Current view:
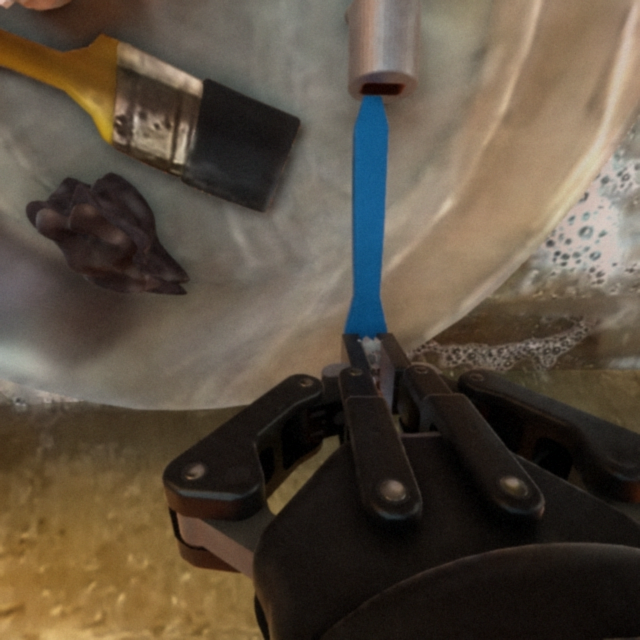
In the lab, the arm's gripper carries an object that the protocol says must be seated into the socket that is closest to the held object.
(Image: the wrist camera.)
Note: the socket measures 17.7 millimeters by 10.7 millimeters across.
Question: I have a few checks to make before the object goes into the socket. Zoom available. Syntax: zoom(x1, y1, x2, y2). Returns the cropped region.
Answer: zoom(270, 30, 470, 230)
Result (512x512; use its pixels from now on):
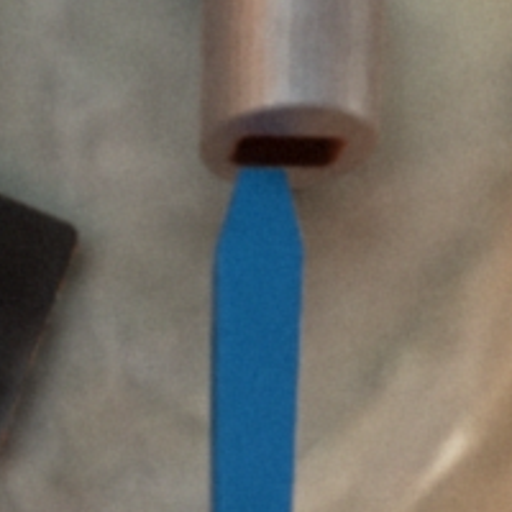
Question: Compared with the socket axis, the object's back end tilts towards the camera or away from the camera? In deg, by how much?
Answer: Away, 1.1 degrees
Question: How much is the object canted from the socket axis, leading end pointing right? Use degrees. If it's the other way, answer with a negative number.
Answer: -0.2
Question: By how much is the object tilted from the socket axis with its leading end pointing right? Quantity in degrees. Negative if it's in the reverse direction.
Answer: -0.2
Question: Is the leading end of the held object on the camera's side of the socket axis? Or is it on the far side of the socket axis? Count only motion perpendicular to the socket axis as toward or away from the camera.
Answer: Far side
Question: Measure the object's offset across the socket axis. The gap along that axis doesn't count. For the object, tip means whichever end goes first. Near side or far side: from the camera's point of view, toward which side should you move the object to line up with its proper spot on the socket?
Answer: Near side
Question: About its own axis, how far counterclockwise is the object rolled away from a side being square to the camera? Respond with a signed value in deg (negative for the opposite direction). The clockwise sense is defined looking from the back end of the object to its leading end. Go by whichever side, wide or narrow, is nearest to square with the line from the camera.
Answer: -10.1
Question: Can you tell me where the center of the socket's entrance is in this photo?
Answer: [286, 151]
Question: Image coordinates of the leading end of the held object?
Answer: [259, 175]
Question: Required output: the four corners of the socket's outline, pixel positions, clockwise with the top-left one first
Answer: [240, 135], [346, 137], [330, 167], [230, 164]
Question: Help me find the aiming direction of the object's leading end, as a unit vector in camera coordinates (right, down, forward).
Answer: [0.00, -0.98, -0.19]
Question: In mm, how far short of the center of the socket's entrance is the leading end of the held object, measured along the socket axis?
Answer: 2.6 mm
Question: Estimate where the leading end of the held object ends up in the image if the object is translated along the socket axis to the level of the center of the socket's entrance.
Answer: [259, 158]
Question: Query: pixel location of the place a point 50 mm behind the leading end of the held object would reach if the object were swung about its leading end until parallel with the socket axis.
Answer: [251, 471]
